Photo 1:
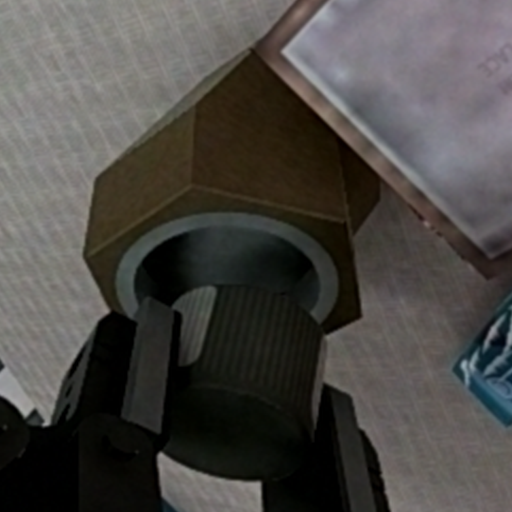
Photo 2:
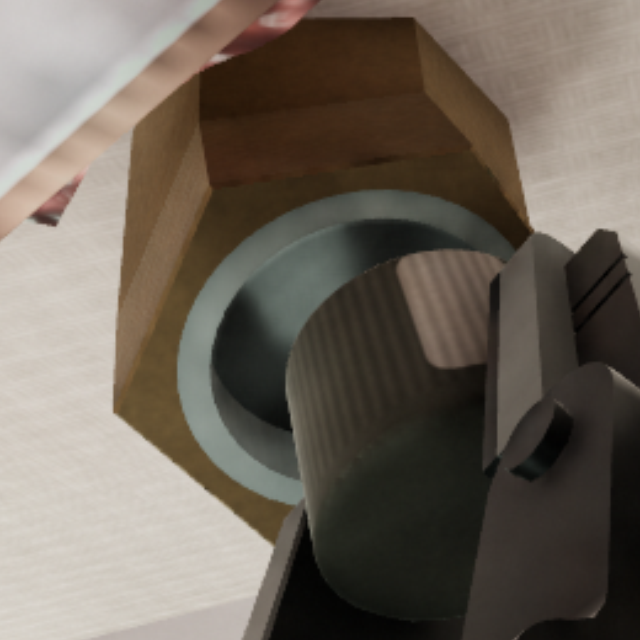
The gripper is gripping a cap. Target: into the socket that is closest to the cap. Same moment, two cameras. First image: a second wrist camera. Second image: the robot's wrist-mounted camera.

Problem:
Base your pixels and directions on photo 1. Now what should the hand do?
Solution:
Swing the cap's back end 11 deg right, pivoting on its leading end. Shift the cap 4 mm left and 4 mm closer to the camera. Then slide it straight in.
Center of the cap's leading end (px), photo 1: [246, 334]
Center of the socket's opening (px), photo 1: [226, 290]
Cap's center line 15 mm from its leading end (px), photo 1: [231, 400]
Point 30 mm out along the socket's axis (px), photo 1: [224, 426]
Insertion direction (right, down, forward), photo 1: [0.05, -0.73, 0.68]
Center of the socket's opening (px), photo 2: [370, 359]
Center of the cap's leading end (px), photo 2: [426, 359]
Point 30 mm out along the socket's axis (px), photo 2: [434, 521]
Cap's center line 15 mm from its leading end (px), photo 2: [460, 457]
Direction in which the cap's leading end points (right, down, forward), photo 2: [-0.33, -0.55, 0.77]
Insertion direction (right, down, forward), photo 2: [-0.36, -0.38, 0.85]
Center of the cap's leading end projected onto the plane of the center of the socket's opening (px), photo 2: [411, 328]
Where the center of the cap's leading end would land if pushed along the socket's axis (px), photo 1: [246, 305]
